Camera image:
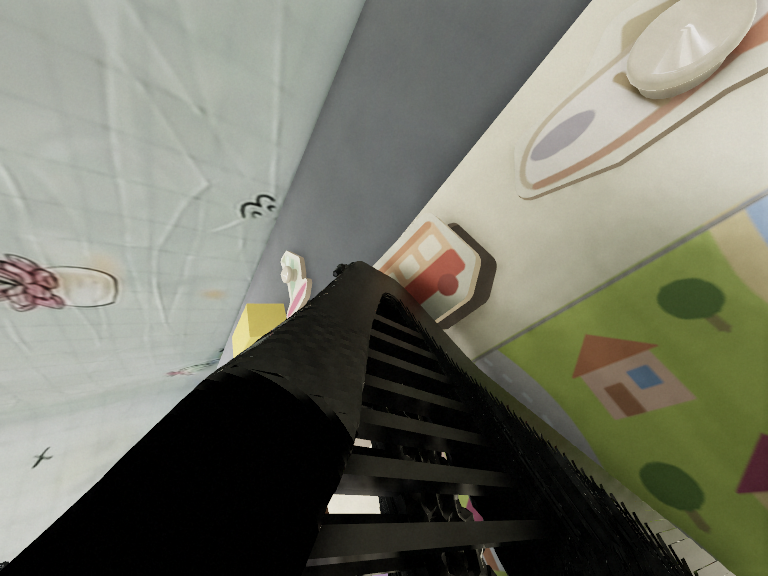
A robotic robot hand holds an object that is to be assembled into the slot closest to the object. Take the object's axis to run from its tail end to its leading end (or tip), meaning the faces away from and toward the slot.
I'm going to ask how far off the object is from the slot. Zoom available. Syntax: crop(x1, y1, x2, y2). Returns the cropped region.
crop(270, 110, 590, 430)
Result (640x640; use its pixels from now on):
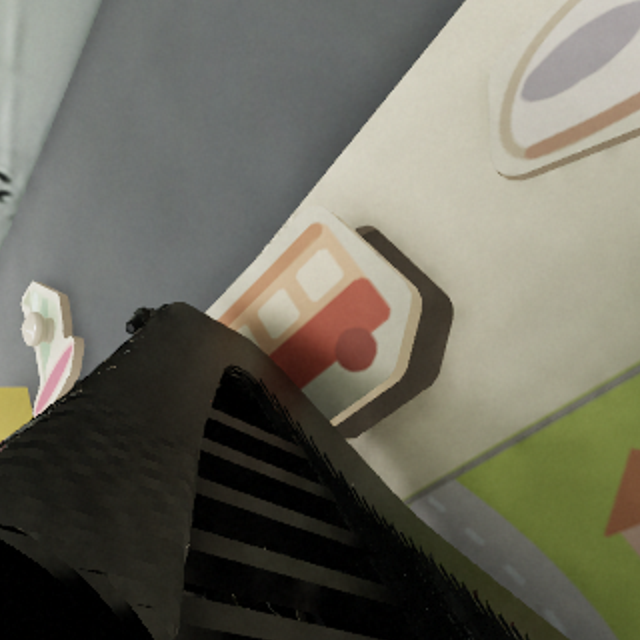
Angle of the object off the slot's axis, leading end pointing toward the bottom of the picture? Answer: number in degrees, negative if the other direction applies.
0.8
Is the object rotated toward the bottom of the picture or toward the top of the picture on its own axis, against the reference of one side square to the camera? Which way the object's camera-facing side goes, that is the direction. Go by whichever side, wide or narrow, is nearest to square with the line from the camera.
up
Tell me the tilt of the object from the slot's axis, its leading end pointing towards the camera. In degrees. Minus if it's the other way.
-8.0
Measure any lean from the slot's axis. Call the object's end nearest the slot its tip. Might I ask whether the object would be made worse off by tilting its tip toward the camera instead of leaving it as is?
No
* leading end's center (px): (240, 392)
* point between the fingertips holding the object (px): (186, 356)
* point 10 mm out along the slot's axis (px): (244, 394)
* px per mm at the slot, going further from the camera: 4.2
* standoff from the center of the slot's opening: 10.5 mm
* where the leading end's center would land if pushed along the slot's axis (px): (282, 392)
